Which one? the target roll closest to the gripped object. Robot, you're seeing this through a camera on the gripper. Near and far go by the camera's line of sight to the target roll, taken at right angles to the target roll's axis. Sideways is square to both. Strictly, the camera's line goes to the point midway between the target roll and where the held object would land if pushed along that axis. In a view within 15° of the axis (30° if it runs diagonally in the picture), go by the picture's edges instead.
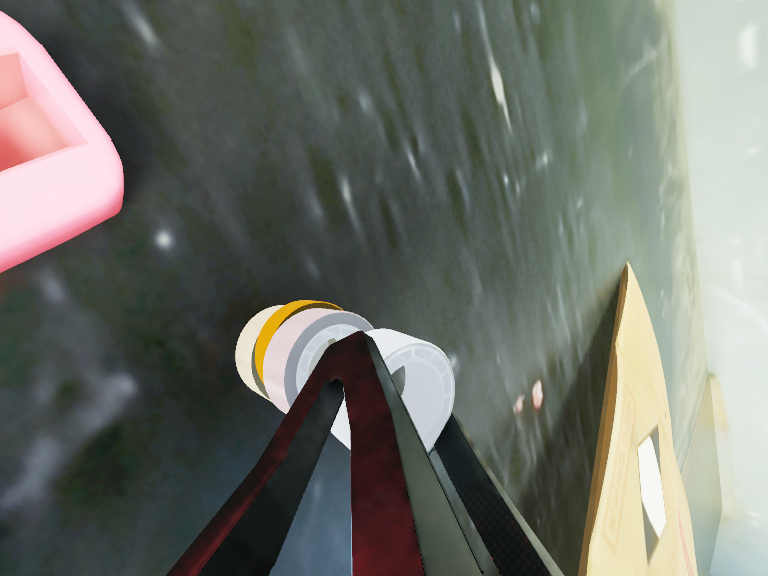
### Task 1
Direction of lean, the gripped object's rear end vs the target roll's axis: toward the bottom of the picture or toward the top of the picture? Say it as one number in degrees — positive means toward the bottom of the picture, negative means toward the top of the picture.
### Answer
+6.5
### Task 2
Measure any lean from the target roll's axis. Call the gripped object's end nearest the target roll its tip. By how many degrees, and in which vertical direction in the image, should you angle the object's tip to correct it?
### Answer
6.5° down
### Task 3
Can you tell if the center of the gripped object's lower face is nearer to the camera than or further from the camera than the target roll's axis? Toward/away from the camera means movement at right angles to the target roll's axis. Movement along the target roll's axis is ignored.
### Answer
Nearer
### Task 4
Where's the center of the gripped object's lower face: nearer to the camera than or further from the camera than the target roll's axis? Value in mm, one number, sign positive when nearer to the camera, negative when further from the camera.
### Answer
+3.3
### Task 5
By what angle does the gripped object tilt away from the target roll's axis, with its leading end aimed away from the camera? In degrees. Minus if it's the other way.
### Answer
+0.8
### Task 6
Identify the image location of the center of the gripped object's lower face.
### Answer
(374,386)
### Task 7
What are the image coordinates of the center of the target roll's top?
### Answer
(338,370)
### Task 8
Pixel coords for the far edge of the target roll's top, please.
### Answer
(380,385)
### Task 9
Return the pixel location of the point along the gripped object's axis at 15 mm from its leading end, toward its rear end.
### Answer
(405,404)
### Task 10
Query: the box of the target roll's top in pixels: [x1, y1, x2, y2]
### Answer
[282, 311, 384, 431]
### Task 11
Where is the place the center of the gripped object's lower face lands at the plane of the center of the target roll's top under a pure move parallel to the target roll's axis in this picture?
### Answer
(330,370)
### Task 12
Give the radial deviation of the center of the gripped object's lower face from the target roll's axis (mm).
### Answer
3.5 mm
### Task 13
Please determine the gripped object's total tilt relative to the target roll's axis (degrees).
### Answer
6.5°
